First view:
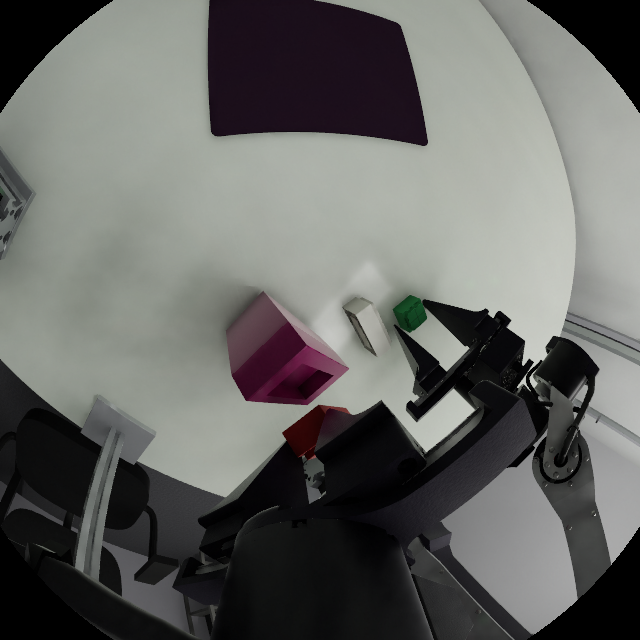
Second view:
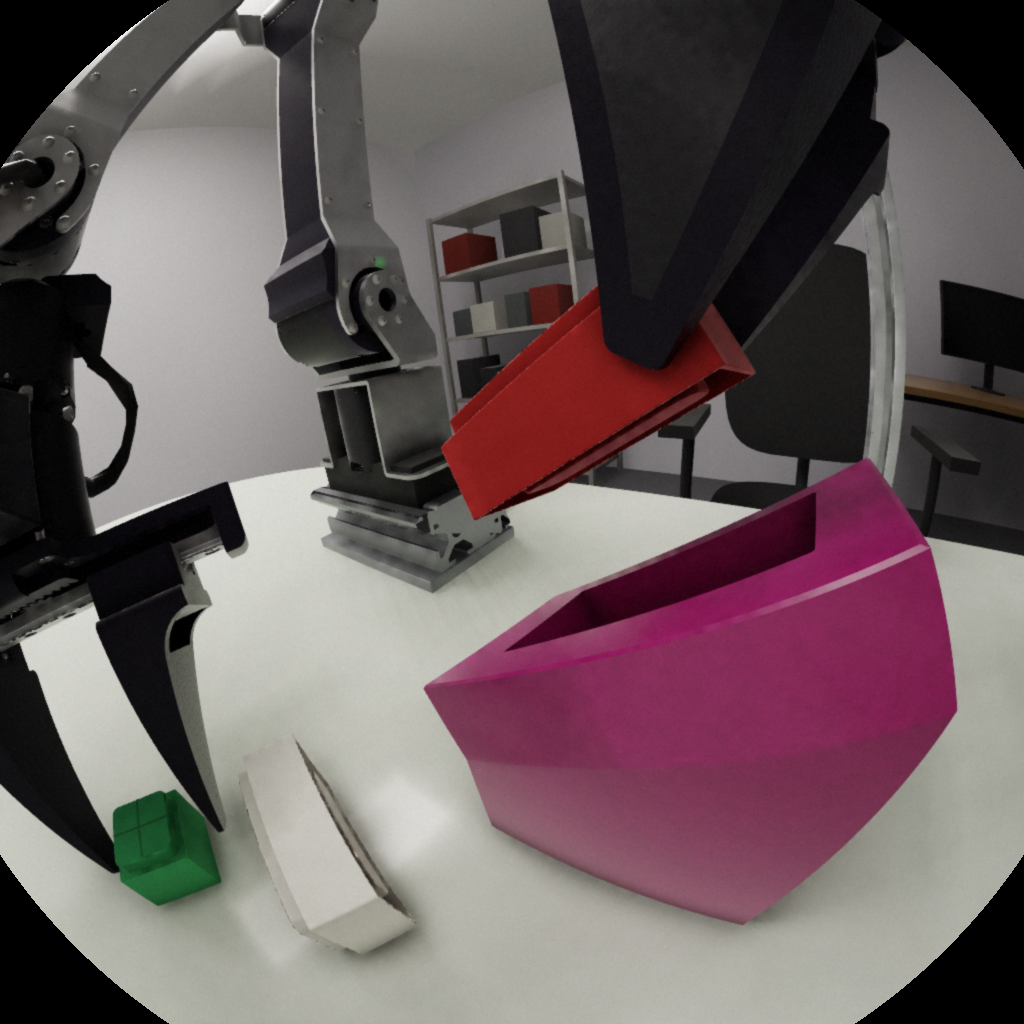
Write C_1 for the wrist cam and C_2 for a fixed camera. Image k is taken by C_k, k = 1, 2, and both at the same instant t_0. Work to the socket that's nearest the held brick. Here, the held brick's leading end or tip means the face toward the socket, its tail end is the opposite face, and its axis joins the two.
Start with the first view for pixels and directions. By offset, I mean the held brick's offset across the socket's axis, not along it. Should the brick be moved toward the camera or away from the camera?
toward the camera

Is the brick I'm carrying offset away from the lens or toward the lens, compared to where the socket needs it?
It's offset away from the lens.

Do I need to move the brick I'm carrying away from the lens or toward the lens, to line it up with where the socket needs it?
I need to move it toward the lens.

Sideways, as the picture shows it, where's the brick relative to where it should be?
Too far left

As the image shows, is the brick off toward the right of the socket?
No

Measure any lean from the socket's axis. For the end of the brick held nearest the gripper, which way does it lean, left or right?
left

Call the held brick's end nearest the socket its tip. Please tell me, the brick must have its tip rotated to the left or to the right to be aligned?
To the left.

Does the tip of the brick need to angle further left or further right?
Further left
